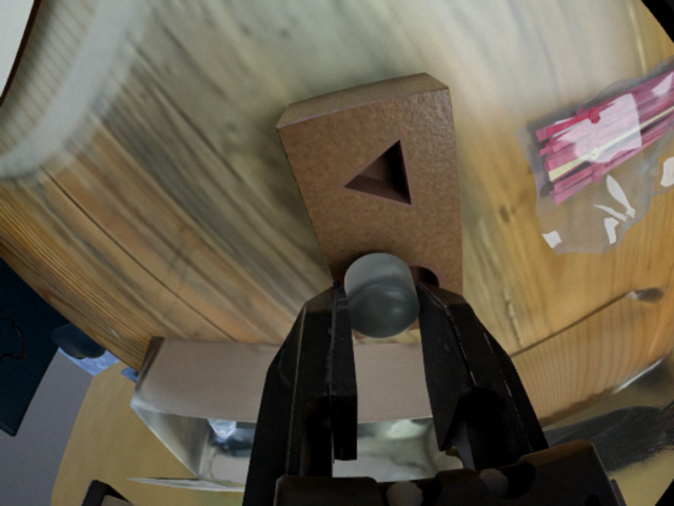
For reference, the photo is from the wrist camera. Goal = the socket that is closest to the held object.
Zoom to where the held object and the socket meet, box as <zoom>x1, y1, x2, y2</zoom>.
<zoom>220, 110, 480, 370</zoom>
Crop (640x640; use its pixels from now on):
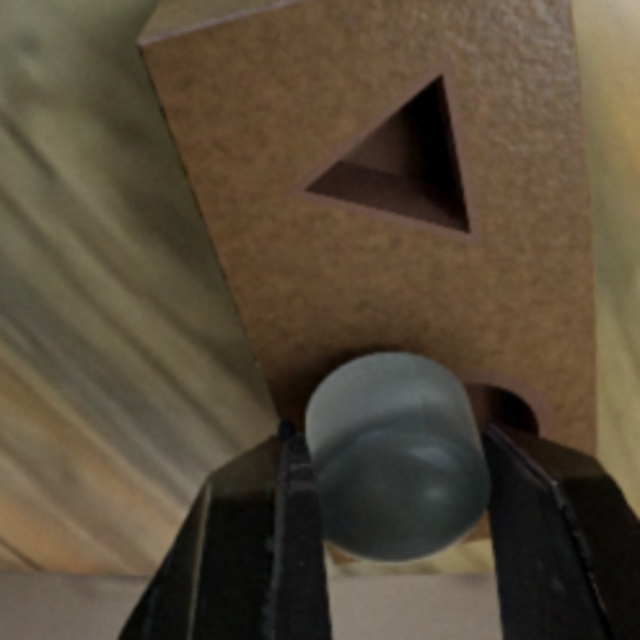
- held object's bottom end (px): (388, 420)
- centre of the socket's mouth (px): (459, 444)
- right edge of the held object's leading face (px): (469, 405)
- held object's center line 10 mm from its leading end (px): (395, 468)
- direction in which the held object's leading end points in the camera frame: [0.02, -0.53, 0.85]
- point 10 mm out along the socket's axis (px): (469, 497)
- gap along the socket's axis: 4 mm
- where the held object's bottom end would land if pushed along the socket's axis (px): (386, 400)
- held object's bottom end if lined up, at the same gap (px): (463, 463)

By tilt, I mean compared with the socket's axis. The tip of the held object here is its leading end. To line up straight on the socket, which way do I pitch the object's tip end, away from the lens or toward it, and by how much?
Toward the lens, 7°

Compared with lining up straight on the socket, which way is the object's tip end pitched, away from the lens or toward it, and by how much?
Away from the lens, 7°

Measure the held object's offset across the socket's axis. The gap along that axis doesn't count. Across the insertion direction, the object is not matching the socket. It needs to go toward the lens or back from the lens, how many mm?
Back from the lens, 11 mm.

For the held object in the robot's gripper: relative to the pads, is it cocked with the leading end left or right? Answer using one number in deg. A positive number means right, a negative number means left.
0

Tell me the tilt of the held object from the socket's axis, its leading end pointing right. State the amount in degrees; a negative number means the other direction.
-1
